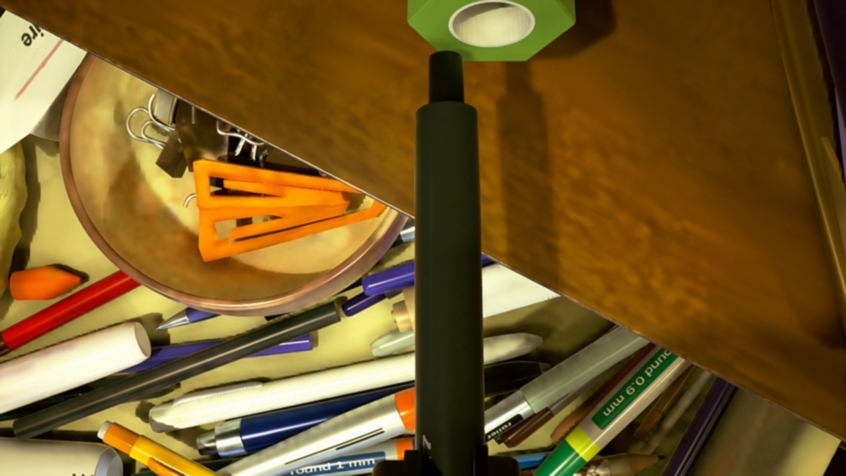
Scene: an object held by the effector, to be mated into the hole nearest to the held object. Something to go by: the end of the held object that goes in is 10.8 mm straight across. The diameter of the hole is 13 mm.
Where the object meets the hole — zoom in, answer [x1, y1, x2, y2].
[300, 0, 610, 310]
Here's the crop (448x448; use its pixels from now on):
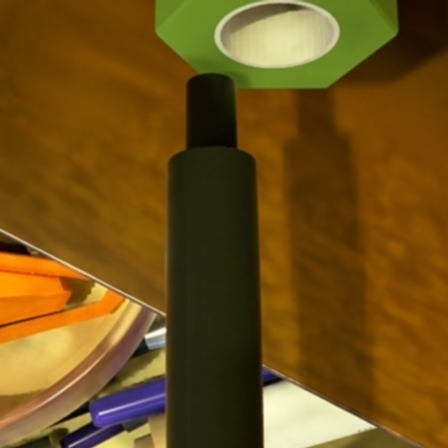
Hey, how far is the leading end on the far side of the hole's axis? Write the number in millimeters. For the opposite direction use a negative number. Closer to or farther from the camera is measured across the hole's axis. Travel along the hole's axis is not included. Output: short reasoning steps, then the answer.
Leading end at (210, 82), hole at (276, 35)
Gap along the axis ≈ 3.2 mm
Pushed straight in, it lands at (210, 58)
Its miss has a component of 21.8 px away from the camera
Scale that way ≈ 4.64 px/mm
Offset = 21.8 / 4.64 = 4.7 mm
Final answer: 4.7
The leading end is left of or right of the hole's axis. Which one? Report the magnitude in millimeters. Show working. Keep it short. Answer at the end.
Leading end at (210, 82), hole at (276, 35)
Gap along the axis ≈ 3.2 mm
Pushed straight in, it lands at (210, 58)
Its miss has a component of 66.5 px left
Scale that way ≈ 8.6 px/mm
Offset = 66.5 / 8.6 = 7.7 mm
Final answer: 7.7 mm left
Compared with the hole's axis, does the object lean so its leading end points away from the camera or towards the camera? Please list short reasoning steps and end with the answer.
Leading end at (210, 82)
30 mm back along its center line: (213, 329)
If it were straight, that would be at (212, 322)
The difference has a component of 8.3 px away from the camera
At about 3.12 px/mm, that's 8.3 / 3.12 = 2.7 mm
Its back end leans asin(2.7 / 30) = 5° that way, so its leading end points towards the camera
Final answer: Towards
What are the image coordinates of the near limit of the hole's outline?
(277, 2)
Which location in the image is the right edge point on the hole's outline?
(333, 33)
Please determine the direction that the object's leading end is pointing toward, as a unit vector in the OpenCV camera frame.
[0.00, -0.97, 0.25]
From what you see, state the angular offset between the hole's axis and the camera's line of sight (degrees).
58
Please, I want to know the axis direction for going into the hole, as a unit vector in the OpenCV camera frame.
[0.00, -0.94, 0.33]
